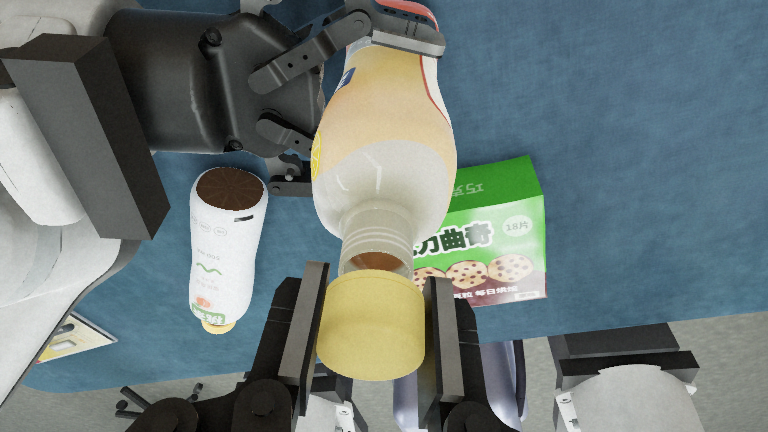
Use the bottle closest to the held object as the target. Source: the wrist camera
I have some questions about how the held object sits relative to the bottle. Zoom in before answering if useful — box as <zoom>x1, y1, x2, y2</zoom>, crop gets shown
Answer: <zoom>320, 200, 500, 380</zoom>
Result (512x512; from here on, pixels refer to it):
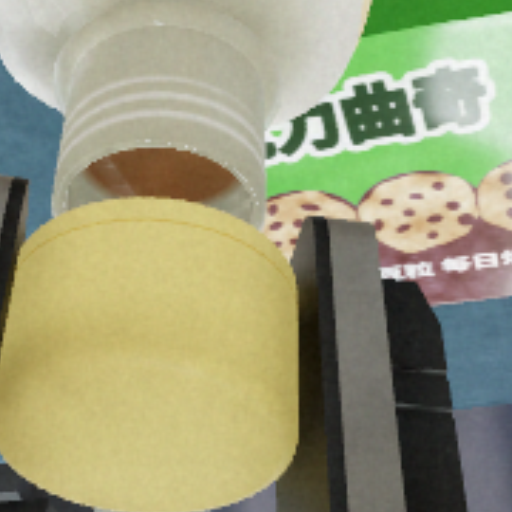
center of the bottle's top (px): (158, 212)
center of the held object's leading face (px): (154, 287)
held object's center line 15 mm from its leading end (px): (144, 412)
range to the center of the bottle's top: 14.6 cm
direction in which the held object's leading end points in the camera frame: [0.05, -0.68, 0.73]
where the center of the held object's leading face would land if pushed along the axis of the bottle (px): (161, 185)
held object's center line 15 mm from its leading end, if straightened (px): (145, 412)
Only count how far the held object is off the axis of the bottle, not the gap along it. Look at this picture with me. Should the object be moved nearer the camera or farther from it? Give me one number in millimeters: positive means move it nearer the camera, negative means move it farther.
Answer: -5.0 mm
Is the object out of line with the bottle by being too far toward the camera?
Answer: Yes
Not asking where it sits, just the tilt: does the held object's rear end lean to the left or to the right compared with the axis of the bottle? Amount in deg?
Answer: left, 0.4°
